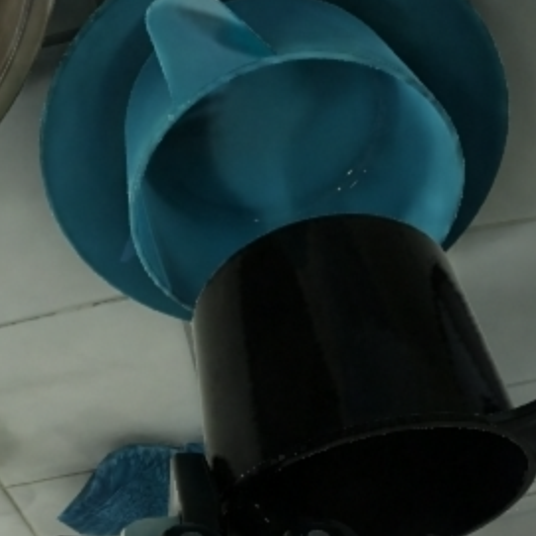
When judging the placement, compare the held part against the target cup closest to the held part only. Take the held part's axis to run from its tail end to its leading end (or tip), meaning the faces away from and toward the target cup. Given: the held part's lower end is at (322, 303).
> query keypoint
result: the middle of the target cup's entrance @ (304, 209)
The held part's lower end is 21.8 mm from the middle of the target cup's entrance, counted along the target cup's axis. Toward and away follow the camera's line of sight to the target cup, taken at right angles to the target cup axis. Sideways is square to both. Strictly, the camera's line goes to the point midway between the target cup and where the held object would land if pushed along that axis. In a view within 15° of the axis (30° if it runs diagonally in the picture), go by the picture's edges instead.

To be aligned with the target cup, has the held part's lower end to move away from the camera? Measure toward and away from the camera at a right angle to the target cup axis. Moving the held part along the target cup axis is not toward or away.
no
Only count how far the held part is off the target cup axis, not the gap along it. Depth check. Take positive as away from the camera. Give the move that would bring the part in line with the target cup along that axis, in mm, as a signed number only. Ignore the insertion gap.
-14.0
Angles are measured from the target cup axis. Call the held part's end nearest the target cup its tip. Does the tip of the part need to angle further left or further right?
Further left
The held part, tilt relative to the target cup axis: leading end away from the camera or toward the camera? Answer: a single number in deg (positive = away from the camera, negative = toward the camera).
-5
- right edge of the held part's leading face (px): (445, 265)
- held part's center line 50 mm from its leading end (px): (367, 470)
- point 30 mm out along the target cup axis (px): (333, 284)
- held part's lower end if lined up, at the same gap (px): (325, 262)
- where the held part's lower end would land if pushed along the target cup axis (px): (303, 249)
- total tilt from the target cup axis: 5°
